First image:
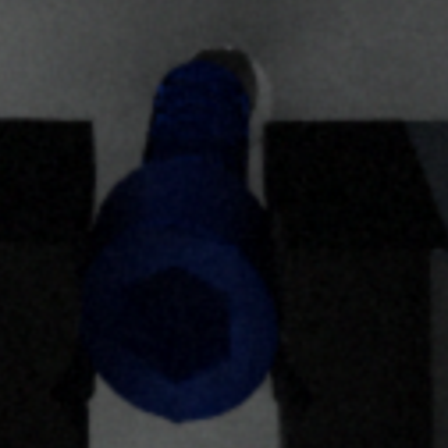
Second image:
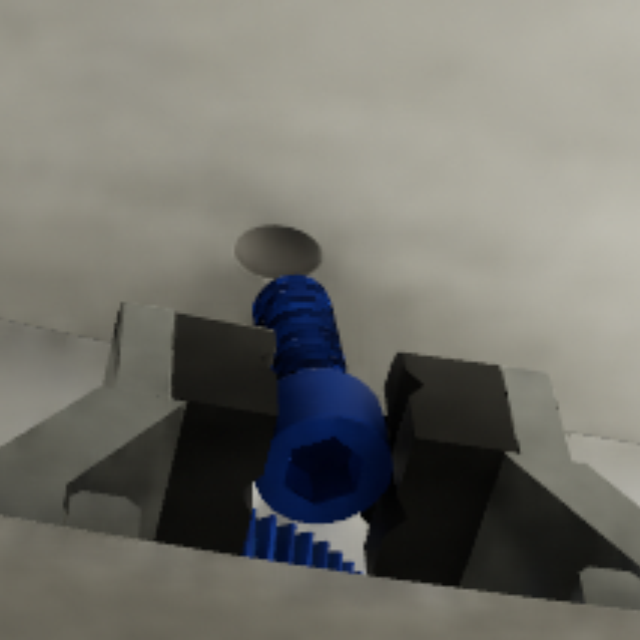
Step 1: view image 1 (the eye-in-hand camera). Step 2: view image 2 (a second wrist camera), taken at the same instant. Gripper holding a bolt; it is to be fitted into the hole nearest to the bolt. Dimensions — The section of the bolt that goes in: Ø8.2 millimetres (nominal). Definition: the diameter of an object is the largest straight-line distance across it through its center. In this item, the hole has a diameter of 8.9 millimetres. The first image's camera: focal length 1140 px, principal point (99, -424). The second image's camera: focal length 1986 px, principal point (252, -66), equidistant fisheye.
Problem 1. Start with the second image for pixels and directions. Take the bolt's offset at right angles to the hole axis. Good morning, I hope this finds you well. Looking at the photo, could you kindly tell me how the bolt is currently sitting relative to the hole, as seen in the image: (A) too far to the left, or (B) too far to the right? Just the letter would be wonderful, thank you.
B
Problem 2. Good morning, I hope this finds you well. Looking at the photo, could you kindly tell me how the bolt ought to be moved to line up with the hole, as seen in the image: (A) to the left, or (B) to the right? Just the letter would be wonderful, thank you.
A
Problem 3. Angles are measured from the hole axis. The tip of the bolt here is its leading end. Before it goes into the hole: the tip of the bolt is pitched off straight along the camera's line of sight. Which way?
Away from the lens
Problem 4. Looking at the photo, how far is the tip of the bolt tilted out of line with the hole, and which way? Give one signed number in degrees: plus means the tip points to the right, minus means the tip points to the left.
-9°
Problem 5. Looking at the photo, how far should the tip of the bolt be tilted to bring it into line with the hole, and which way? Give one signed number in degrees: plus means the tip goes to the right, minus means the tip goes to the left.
9°
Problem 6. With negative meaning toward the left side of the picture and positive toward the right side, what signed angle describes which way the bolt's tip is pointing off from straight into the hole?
-9°
